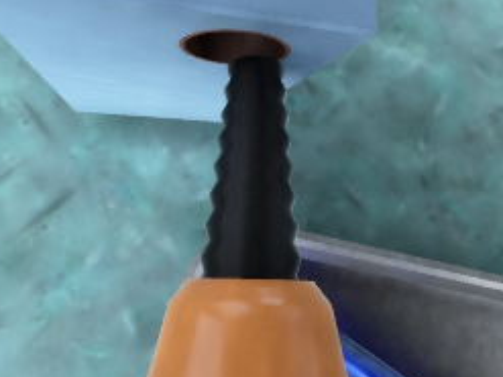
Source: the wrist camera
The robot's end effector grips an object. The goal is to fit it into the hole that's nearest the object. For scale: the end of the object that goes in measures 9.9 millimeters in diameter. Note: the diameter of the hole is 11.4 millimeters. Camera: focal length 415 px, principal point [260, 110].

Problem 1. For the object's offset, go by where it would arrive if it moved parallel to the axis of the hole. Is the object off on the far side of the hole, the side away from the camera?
Yes

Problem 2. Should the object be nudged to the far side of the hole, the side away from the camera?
No

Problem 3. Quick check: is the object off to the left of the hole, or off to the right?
It's off to the right.

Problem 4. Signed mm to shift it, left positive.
3 mm

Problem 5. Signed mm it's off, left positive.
-3 mm

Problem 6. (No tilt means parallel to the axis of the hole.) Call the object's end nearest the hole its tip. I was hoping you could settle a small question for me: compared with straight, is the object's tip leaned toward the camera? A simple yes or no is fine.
No
